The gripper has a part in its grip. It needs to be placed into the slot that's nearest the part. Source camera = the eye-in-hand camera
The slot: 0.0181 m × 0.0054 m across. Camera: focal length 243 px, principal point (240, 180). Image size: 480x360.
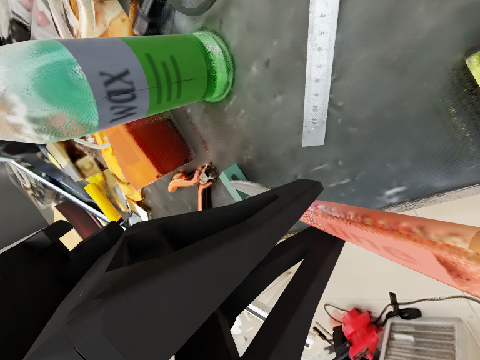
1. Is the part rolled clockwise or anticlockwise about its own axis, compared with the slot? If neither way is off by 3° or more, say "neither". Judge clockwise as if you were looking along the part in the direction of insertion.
Anticlockwise

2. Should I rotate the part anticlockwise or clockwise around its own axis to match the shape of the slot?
Clockwise

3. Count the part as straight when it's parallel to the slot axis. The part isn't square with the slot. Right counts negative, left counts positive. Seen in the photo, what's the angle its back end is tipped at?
-8°

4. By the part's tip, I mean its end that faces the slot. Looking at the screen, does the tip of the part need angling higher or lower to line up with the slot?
Lower

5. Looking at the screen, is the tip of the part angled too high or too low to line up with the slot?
Too high

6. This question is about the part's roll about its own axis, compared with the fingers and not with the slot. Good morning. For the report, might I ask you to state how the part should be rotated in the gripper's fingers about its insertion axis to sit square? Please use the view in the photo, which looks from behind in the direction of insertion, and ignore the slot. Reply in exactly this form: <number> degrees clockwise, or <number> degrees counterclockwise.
11 degrees clockwise

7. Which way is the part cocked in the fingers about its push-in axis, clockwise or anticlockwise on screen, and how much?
anticlockwise, 11°
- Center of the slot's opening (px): (238, 182)
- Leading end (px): (231, 184)
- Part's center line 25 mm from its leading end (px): (240, 186)
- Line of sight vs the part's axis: 17°
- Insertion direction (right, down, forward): [-0.17, 0.12, 0.98]
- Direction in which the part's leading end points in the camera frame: [-0.31, -0.06, 0.95]
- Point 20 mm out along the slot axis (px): (242, 180)

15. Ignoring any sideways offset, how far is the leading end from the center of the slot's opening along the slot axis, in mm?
Hard to tell when looking along the axis: roughly 0 to 12 mm. A look from the side would help.
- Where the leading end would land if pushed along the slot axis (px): (231, 184)
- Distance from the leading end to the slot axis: 7 mm
